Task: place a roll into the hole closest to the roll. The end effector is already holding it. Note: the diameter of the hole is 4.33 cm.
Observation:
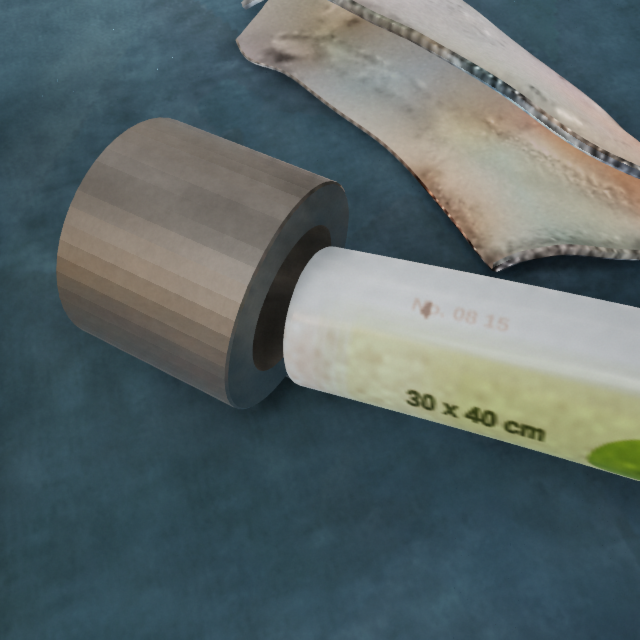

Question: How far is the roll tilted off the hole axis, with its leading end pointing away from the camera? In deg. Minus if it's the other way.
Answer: 4

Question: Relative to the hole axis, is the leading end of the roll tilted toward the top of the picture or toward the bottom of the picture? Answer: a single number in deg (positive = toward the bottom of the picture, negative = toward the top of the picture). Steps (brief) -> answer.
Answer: Leading end at x=311, y=314
50 mm back along its center line: x=496, y=360
If it were straight, that would be at x=485, y=393
The difference has a component of 34.0 px toward the top of the picture
At about 4.01 px/mm, that's 34.0 / 4.01 = 8.5 mm
Its back end leans asin(8.5 / 50) = 10° that way, so its leading end points toward the bottom of the picture
Answer: 10

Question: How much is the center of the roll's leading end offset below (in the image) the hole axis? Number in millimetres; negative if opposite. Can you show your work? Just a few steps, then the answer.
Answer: Leading end at x=311, y=314, hole at x=294, y=299
Gap along the axis ≈ 6.4 mm
Pushed straight in, it lands at x=290, y=305
Its miss has a component of 7.3 px toward the bottom of the picture
Scale that way ≈ 3.64 px/mm
Offset = 7.3 / 3.64 = 2.0 mm
Answer: 2.0

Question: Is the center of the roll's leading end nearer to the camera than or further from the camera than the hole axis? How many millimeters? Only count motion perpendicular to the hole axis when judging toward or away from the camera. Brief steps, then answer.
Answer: Leading end at x=311, y=314, hole at x=294, y=299
Gap along the axis ≈ 6.4 mm
Pushed straight in, it lands at x=290, y=305
Its miss has a component of 0.5 px nearer to the camera
Scale that way ≈ 1.12 px/mm
Offset = 0.5 / 1.12 = 0.4 mm
Answer: 0.4 mm nearer

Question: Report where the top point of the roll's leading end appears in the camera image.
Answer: x=329, y=247

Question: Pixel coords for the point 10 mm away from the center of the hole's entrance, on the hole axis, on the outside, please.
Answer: x=326, y=313

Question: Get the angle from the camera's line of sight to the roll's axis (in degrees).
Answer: 70

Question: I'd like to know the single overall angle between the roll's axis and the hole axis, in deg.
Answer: 11
